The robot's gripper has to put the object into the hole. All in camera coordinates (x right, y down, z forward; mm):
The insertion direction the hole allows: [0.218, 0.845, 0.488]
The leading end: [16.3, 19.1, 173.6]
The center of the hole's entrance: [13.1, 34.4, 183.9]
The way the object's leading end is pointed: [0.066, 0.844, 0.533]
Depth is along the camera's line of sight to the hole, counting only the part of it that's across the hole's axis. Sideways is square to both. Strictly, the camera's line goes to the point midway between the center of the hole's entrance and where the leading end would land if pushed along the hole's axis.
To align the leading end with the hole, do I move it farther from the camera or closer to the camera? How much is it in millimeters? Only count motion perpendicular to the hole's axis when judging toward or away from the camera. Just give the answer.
2 mm farther

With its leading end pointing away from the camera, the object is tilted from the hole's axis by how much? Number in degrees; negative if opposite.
3

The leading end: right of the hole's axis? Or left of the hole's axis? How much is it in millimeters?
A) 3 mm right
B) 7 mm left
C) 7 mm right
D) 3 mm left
C

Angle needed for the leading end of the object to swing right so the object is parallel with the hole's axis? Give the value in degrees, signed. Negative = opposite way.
9
